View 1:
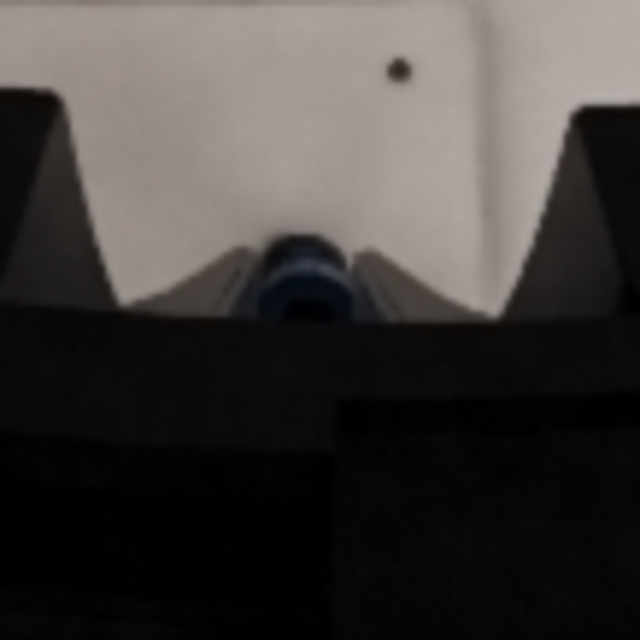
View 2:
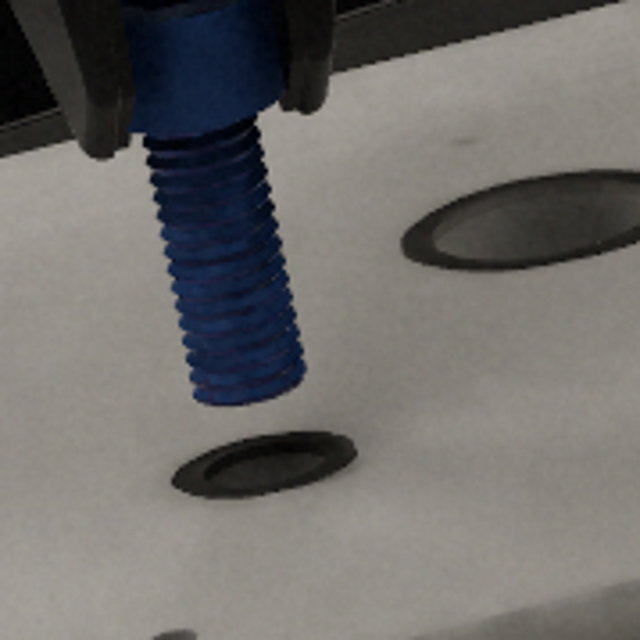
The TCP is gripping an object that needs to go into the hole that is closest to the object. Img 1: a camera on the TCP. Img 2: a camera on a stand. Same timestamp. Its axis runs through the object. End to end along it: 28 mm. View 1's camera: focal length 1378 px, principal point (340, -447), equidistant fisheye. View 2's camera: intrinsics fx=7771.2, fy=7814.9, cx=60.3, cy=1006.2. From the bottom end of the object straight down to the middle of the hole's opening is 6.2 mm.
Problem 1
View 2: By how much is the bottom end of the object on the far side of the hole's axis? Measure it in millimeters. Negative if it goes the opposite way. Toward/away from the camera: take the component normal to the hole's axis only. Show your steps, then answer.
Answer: View 2: leading end at (250, 387), hole at (265, 464)
View 1: leading end at (306, 275), hole at (303, 277)
Let g be the gap along the axis, d the offset away from view 2's camera, and s the offset to the right in view 2
s ≈ 0.0 mm
In view 2 it looks 5.4 mm out along the axis: 0.95 g + 0.32 d = 5.4
In view 1 it looks -0.3 mm out along the axis: 0.21 g + 0.96 d - 0.17 s = -0.3
Solving: g = 6.2 mm, d = -1.7 mm
So: -1.7
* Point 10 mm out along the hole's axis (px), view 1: (304, 293)
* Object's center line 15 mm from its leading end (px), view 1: (304, 297)
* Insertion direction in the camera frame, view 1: [-0.03, 0.30, 0.95]
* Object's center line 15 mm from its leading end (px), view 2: (216, 180)
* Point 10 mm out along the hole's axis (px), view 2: (239, 328)
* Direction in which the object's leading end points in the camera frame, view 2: [0.17, 0.90, 0.40]
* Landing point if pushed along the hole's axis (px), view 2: (266, 472)
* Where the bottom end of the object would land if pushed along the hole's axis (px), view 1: (306, 265)
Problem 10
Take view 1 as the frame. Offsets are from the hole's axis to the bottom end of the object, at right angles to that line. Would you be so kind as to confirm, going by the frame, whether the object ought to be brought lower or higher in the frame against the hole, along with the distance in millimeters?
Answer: Lower, 1.7 mm
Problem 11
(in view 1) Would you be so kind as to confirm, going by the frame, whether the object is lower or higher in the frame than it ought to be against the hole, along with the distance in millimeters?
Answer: Higher, 1.7 mm
